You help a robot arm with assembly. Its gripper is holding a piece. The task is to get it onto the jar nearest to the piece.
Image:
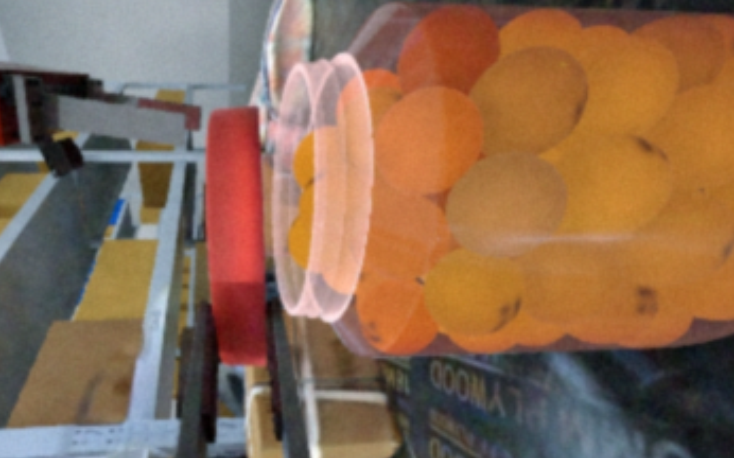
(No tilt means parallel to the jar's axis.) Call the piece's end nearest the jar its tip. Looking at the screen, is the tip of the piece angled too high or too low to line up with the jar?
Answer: Too high
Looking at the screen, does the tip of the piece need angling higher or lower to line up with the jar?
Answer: Lower
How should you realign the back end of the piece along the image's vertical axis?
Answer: Tilt it up
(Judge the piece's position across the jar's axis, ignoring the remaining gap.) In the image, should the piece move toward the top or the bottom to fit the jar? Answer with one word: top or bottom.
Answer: top
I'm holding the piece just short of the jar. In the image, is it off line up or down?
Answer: down
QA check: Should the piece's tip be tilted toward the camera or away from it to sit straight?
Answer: The tip should be tilted 5.3° away from the camera.
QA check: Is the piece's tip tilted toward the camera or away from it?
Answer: The tip is tilted 5.3° toward the camera.
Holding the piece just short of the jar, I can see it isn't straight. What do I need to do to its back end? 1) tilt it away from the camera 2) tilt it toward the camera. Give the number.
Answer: 2
